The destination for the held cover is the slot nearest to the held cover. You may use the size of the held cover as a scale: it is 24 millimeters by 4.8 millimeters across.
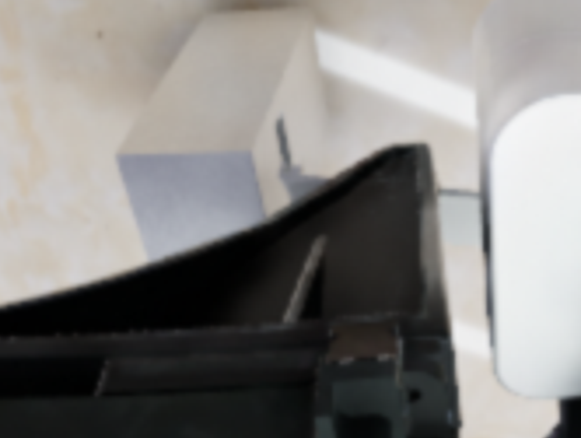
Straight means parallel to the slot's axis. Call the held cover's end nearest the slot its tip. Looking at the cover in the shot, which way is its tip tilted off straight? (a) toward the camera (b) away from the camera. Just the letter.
b
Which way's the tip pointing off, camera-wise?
Away from the camera.
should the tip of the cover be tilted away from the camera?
no
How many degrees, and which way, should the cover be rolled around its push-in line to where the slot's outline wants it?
23° clockwise.
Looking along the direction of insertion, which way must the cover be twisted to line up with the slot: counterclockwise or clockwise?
clockwise
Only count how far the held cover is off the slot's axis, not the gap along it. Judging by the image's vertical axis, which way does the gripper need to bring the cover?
Up
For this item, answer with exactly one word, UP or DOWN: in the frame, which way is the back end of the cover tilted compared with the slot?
DOWN
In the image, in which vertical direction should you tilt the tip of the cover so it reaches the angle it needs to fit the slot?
Down
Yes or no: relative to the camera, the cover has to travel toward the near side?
No
